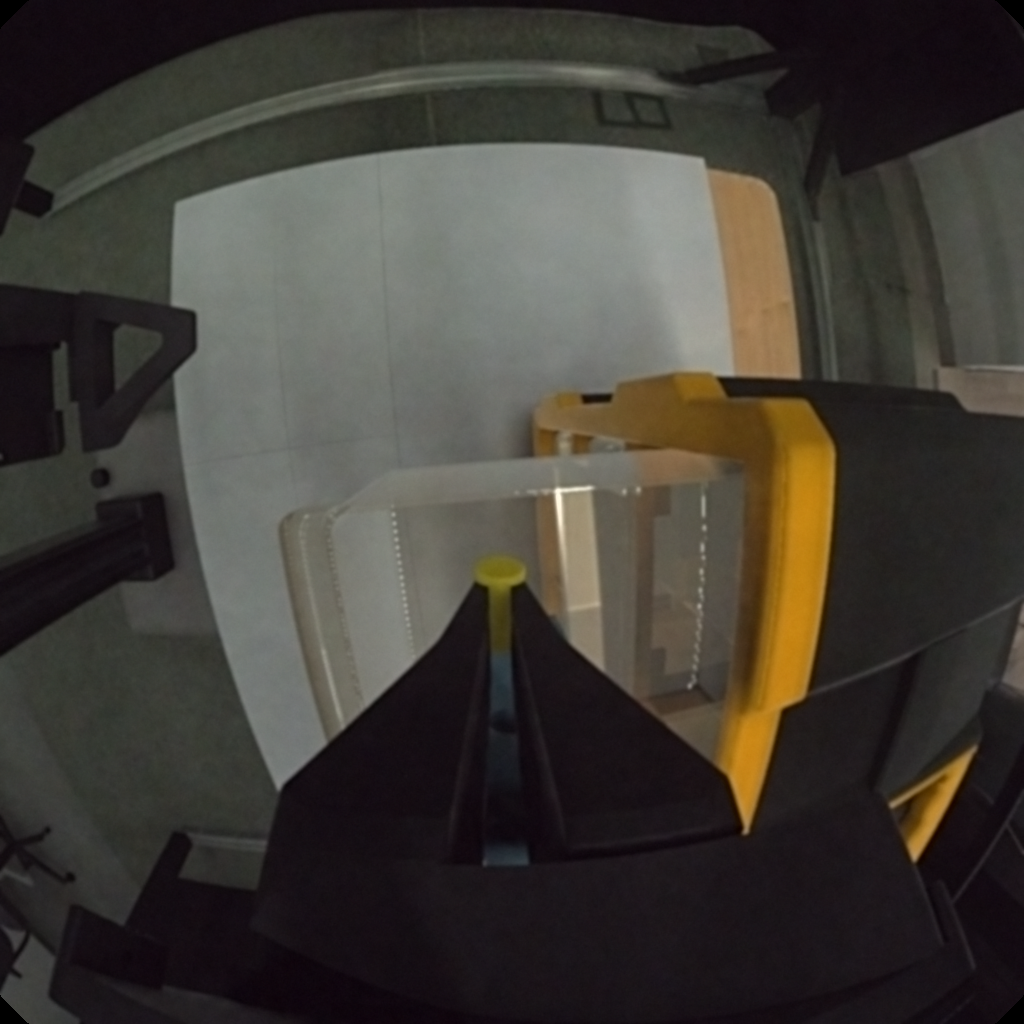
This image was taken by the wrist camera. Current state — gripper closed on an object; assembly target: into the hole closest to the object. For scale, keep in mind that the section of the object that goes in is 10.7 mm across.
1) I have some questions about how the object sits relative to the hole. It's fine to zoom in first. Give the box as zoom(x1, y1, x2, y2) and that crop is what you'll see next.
zoom(360, 560, 610, 810)
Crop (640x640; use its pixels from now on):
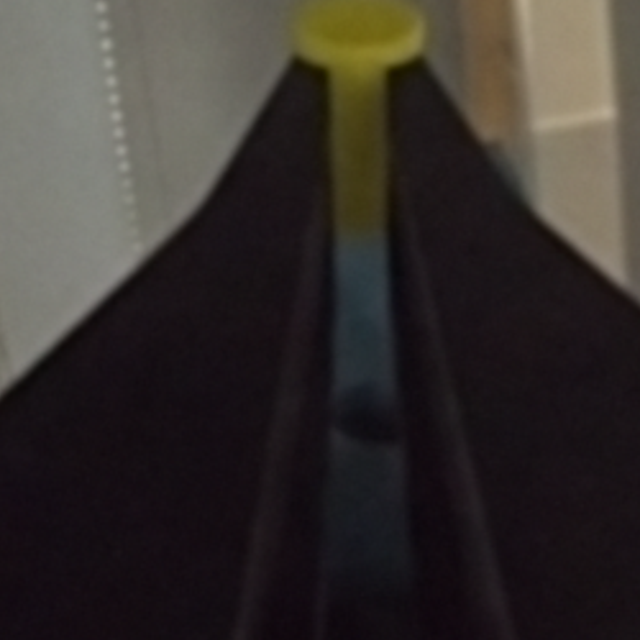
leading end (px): (352, 230)
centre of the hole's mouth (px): (385, 411)
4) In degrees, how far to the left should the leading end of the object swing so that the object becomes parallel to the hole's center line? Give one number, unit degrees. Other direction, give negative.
-3.9
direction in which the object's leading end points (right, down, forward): [-0.03, 0.93, 0.37]
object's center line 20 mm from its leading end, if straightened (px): (341, 40)
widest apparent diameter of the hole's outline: 112 px
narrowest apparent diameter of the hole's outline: 65 px
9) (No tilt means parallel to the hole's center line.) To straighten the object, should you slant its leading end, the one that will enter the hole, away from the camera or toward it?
toward
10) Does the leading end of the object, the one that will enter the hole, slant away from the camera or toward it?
away
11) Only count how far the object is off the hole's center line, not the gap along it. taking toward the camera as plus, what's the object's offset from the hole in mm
-1.6 mm
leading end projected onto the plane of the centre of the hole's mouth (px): (363, 403)
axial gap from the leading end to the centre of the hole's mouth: 21.4 mm
